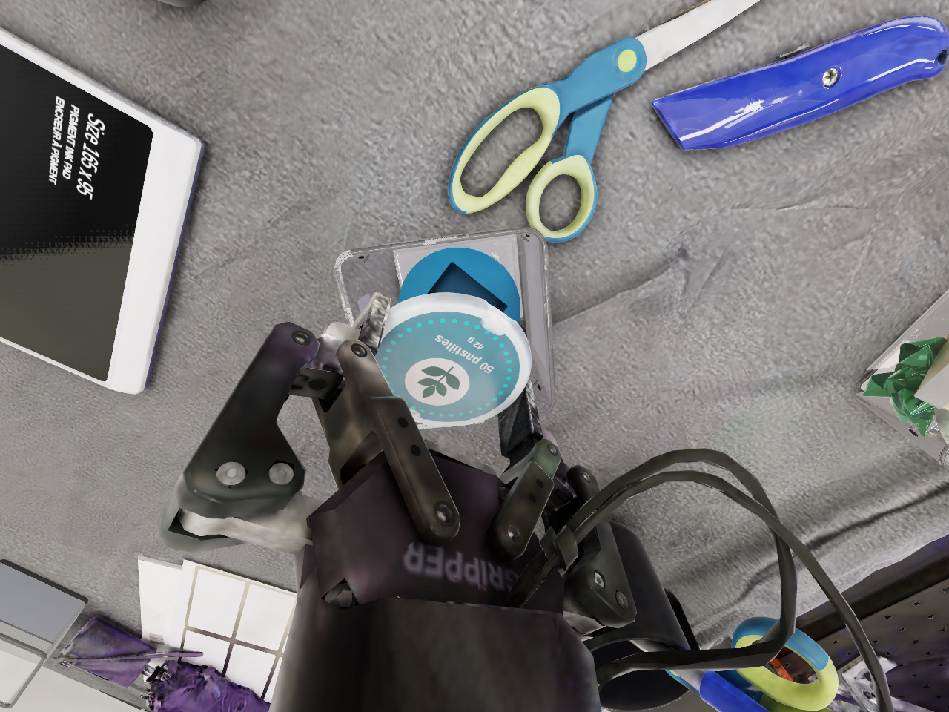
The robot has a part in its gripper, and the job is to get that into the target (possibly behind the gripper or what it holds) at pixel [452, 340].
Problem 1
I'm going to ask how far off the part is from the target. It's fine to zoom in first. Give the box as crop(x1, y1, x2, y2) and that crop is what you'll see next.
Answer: crop(270, 130, 680, 540)
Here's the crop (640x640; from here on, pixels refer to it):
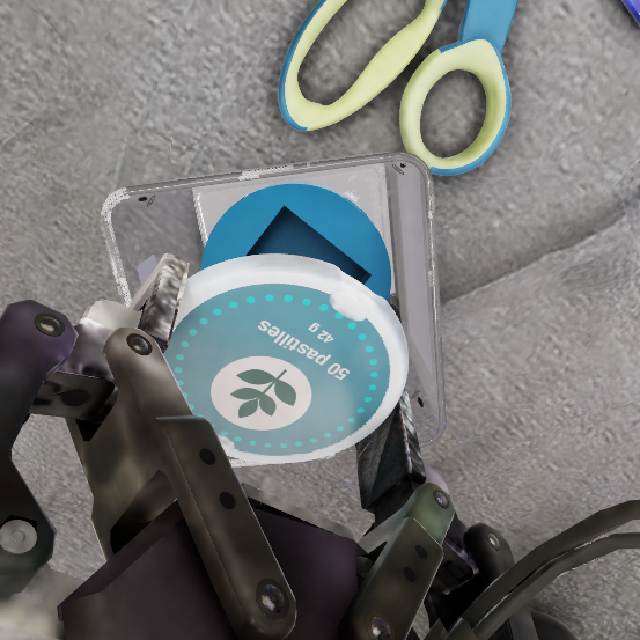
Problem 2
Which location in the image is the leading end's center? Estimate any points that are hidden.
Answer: [277, 367]
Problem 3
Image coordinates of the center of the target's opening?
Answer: [285, 329]
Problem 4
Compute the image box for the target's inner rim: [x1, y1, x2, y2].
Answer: [104, 156, 441, 466]
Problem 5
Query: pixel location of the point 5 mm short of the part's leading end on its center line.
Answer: [277, 378]
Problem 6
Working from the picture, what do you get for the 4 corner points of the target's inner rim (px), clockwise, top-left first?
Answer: [104, 197], [424, 156], [441, 442], [174, 466]
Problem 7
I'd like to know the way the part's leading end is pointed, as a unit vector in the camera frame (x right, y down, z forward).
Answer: [-0.03, -0.63, 0.78]
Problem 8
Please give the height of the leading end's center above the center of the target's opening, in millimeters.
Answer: 17.9
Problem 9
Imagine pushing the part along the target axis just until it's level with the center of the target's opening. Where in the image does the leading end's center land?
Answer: [283, 344]
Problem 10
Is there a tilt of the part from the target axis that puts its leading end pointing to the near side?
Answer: Yes
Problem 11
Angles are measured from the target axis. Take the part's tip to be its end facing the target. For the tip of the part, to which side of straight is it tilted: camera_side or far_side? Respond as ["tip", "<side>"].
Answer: ["tip", "camera_side"]
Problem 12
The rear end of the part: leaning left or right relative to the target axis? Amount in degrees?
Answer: 7° right
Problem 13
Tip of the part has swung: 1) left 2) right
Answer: 1
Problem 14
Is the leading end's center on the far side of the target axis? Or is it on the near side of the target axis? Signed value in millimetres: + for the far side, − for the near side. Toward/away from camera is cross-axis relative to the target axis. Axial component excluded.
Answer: +5.2
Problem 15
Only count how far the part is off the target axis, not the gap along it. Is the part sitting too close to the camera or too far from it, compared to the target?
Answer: Too far
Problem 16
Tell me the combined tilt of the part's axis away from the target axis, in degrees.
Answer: 16
